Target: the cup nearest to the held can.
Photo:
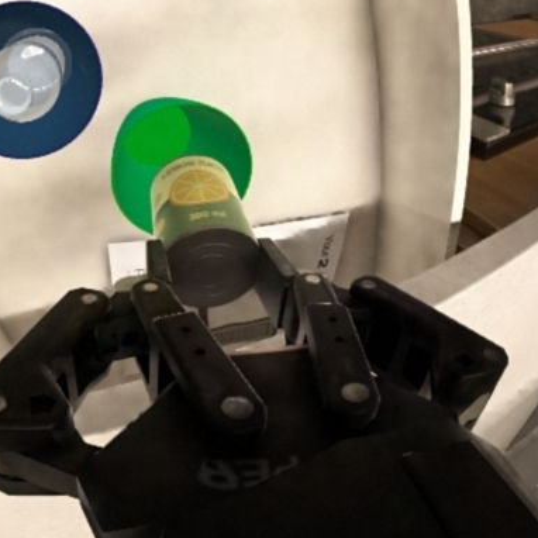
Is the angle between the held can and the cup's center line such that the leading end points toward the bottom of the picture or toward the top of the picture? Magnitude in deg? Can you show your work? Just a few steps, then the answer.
Leading end at (191, 190)
50 mm back along its center line: (206, 252)
If it were straight, that would be at (222, 238)
The difference has a component of 13.3 px toward the bottom of the picture
At about 2.07 px/mm, that's 13.3 / 2.07 = 6.4 mm
Its tail end leans asin(6.4 / 50) = 7° that way, so its leading end points toward the top of the picture
So: 7 degrees up
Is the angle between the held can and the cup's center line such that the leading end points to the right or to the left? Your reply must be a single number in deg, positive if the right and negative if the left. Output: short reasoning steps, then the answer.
Leading end at (191, 190)
50 mm back along its center line: (206, 252)
If it were straight, that would be at (222, 238)
The difference has a component of 14.0 px to the left
At about 2.3 px/mm, that's 14.0 / 2.3 = 6.1 mm
Its tail end leans asin(6.1 / 50) = 7° that way, so its leading end points to the right
So: 7
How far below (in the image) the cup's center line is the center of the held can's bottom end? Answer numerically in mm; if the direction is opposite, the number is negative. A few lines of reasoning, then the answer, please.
Leading end at (191, 190), cup at (184, 174)
Gap along the axis ≈ 8.9 mm
Pushed straight in, it lands at (187, 183)
Its miss has a component of 9.1 px toward the bottom of the picture
Scale that way ≈ 1.75 px/mm
Offset = 9.1 / 1.75 = 5.2 mm
So: 5.2
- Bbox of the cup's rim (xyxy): [113, 105, 250, 236]
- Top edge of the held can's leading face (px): (194, 153)
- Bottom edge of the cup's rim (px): (181, 236)
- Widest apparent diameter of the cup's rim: 140 px
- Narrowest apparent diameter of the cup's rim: 127 px
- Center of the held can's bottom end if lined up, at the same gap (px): (188, 181)
